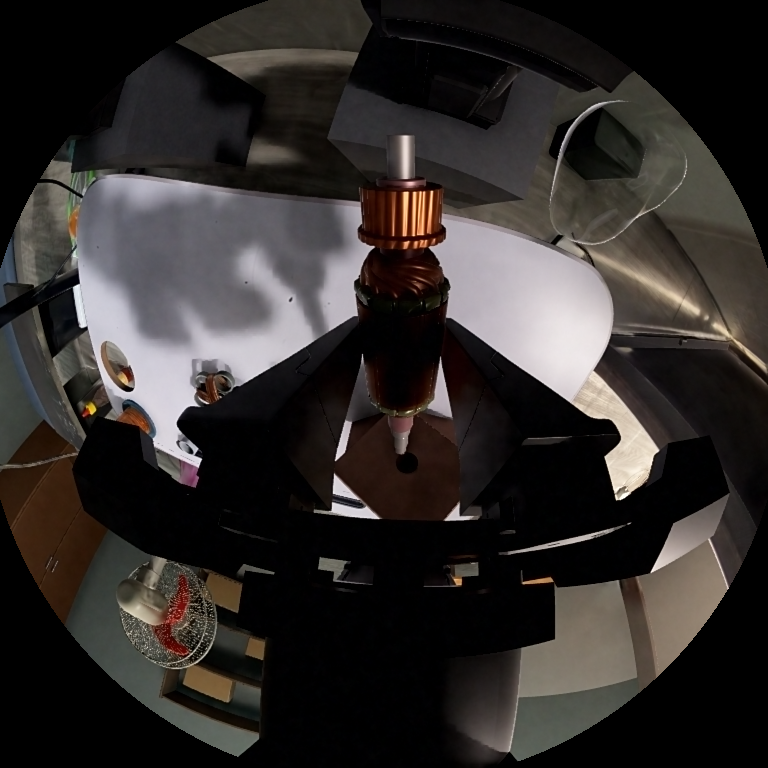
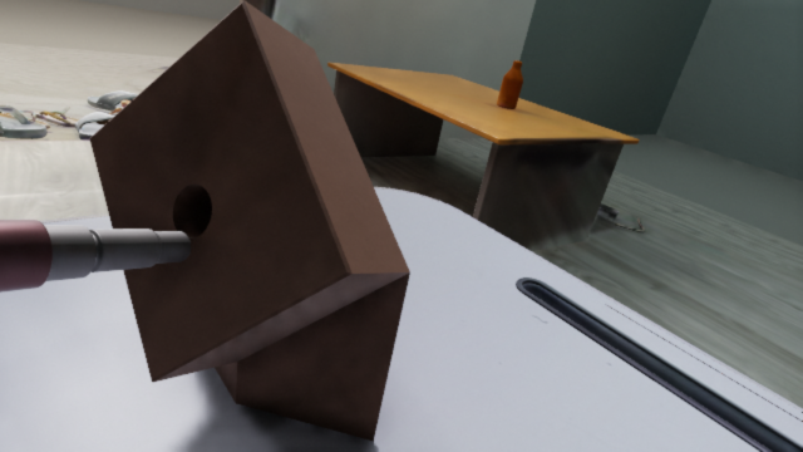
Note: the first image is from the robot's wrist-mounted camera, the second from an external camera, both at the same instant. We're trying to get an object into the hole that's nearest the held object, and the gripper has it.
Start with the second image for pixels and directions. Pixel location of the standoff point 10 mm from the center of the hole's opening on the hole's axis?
(158, 207)
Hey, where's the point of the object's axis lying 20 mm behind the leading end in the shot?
(103, 250)
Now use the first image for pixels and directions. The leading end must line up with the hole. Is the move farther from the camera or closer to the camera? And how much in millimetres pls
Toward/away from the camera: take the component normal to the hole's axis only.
8.4 mm closer
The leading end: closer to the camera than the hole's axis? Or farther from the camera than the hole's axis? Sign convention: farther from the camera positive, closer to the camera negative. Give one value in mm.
8.4
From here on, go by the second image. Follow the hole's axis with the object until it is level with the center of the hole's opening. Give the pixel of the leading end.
(193, 246)
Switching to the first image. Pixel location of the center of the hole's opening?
(406, 462)
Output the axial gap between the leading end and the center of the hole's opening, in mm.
3.2
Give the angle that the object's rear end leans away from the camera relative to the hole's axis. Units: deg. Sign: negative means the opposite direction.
5.8
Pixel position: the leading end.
(400, 449)
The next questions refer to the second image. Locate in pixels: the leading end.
(183, 246)
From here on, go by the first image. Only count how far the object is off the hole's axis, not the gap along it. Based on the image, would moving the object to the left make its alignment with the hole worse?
Yes
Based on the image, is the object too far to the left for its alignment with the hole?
Yes
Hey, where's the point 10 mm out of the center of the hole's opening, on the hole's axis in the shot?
(407, 457)
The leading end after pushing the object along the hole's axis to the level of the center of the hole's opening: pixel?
(400, 451)
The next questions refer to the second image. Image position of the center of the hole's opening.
(191, 211)
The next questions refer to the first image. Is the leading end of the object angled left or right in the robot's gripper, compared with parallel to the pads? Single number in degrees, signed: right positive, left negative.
0.1
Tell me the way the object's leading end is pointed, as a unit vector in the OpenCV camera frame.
[0.04, 0.65, 0.76]
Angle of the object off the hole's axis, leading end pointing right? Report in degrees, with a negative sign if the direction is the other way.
-1.4
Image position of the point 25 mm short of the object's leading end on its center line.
(400, 430)
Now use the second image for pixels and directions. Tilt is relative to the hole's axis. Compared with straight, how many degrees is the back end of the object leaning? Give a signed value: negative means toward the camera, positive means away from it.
+3.1°
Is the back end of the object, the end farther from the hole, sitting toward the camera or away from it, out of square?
Away from it
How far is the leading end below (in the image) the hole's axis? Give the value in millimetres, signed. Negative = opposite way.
9.4
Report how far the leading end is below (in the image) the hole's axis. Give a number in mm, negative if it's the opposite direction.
9.4
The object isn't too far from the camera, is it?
No, it isn't.
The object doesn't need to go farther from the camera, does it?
Yes, it does.
